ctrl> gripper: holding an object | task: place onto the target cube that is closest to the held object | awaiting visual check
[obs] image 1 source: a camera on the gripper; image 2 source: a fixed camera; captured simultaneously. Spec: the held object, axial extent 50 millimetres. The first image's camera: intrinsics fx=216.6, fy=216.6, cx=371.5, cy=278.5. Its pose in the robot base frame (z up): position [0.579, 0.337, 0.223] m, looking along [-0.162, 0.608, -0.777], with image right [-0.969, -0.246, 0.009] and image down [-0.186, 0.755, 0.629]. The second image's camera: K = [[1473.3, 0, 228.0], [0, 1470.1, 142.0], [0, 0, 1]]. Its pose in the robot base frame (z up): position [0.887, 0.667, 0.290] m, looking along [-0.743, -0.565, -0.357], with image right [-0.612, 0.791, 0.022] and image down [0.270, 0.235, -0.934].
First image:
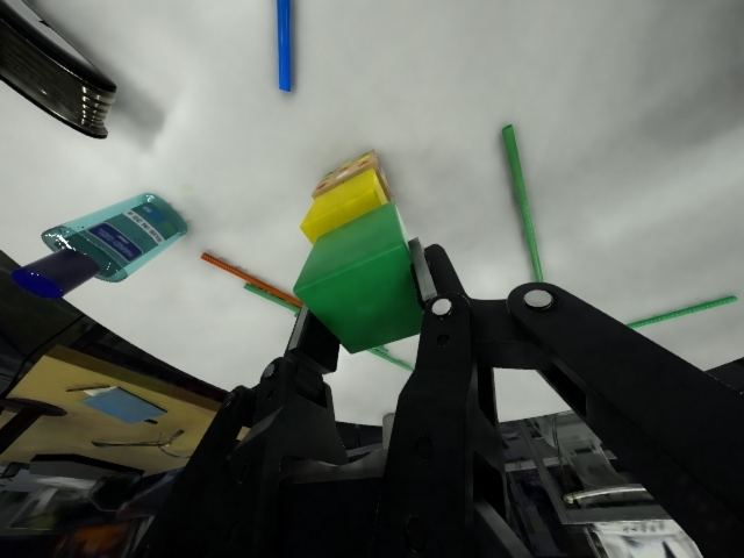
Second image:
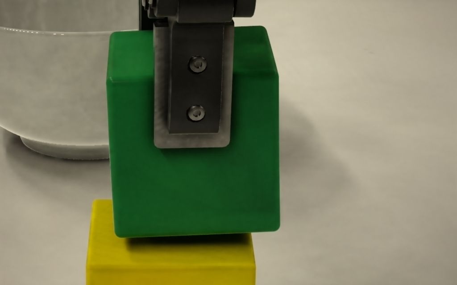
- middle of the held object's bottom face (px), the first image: (372, 253)
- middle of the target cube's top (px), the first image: (355, 244)
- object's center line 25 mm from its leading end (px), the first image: (371, 276)
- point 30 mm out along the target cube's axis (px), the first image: (352, 273)
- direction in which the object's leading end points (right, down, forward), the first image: [0.00, -0.59, 0.81]
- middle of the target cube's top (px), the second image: (170, 229)
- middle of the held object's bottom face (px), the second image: (195, 205)
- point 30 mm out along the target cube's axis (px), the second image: (171, 138)
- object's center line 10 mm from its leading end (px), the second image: (194, 175)
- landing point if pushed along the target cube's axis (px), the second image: (195, 219)
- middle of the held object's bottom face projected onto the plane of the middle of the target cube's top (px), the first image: (371, 249)
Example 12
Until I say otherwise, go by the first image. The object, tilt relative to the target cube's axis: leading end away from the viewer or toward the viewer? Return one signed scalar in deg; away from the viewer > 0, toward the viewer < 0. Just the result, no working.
3
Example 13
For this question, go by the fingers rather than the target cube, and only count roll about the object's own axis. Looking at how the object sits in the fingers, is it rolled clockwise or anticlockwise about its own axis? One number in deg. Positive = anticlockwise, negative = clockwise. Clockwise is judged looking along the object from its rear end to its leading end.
-5
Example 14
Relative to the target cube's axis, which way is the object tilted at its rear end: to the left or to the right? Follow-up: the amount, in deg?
1° left
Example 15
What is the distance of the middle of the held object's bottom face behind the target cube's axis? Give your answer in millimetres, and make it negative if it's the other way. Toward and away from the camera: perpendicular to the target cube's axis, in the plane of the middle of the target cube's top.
3.0
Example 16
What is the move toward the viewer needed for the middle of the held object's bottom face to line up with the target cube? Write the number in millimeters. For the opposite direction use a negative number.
3.0
